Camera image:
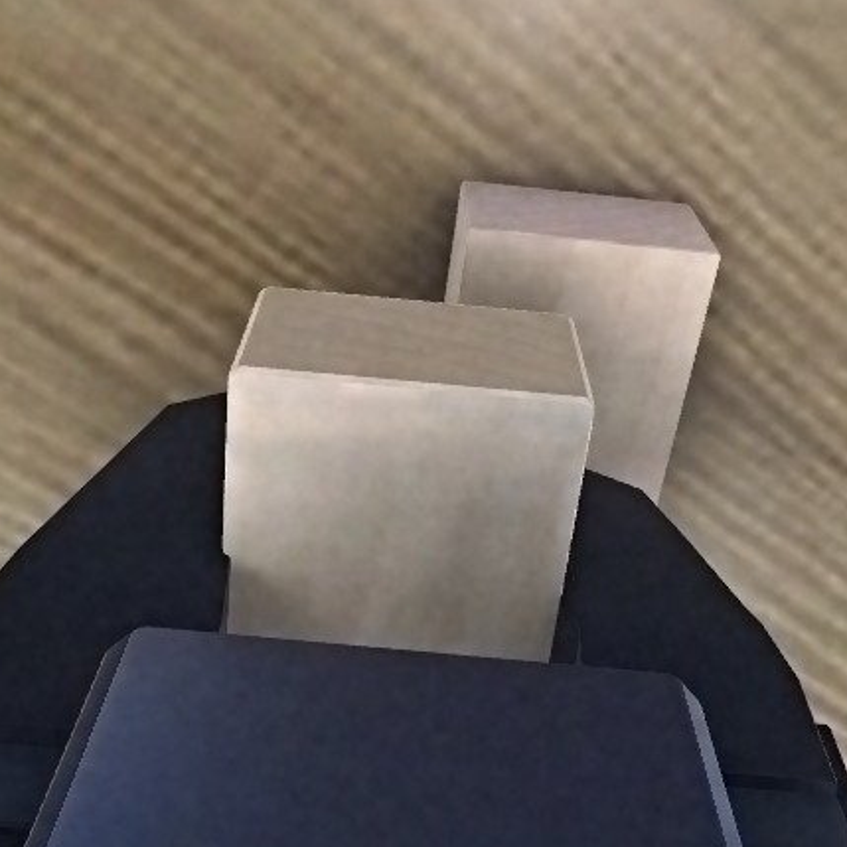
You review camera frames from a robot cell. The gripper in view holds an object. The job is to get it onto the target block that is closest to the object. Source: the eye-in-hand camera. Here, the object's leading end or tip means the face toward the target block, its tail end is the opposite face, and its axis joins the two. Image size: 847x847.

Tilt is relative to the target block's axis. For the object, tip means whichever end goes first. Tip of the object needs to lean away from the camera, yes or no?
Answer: No

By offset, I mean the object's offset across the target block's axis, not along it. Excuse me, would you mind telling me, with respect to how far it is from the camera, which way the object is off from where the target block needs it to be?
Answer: Too near the camera

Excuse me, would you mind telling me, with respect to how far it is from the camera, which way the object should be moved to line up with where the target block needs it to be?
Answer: Farther from the camera

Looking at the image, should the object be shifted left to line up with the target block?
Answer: No
